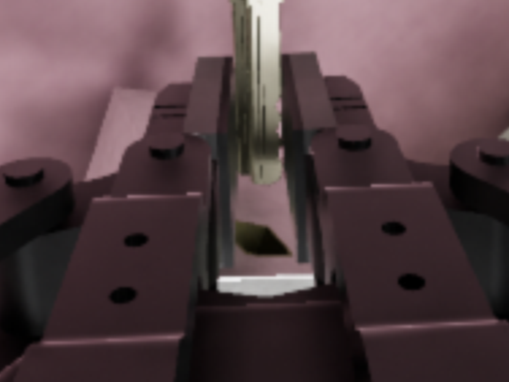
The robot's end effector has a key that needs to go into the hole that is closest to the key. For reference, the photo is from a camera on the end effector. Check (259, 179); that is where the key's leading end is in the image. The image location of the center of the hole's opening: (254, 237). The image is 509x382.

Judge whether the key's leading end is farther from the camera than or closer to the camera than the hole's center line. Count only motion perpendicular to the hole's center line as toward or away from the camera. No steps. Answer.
Farther
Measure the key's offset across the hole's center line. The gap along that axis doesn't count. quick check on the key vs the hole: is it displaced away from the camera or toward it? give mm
away from the camera, 13.0 mm
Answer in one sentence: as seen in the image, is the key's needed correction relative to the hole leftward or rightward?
Its needed correction is rightward.
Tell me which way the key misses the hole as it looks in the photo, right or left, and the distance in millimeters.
Left, 3.0 millimeters
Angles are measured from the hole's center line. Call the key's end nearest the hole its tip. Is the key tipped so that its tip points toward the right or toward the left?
Its tip points toward the right.
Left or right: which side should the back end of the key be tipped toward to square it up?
Right
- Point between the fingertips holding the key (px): (259, 118)
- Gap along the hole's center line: 4.3 mm
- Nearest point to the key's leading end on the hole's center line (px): (262, 217)
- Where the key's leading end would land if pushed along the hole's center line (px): (252, 198)
